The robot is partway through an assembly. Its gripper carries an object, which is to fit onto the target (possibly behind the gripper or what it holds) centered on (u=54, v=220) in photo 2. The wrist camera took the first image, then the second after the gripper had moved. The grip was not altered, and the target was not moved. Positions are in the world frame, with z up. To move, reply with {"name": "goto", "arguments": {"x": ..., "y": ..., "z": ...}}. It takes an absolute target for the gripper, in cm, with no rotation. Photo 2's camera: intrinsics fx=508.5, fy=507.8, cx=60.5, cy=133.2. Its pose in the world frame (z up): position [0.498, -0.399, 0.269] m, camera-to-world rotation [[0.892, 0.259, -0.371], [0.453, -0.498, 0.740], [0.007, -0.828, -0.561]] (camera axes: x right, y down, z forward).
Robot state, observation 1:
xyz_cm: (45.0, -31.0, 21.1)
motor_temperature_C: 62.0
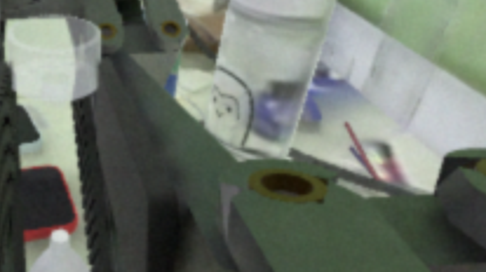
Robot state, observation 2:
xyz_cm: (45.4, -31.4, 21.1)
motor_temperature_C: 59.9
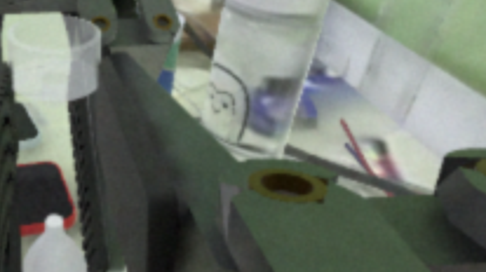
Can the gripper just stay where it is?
{"name": "goto", "arguments": {"x": 45.4, "y": -31.4, "z": 21.1}}
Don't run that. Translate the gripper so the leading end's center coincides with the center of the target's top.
{"name": "goto", "arguments": {"x": 45.5, "y": -31.5, "z": 17.6}}
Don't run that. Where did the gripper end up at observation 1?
(45.0, -31.0, 21.1)
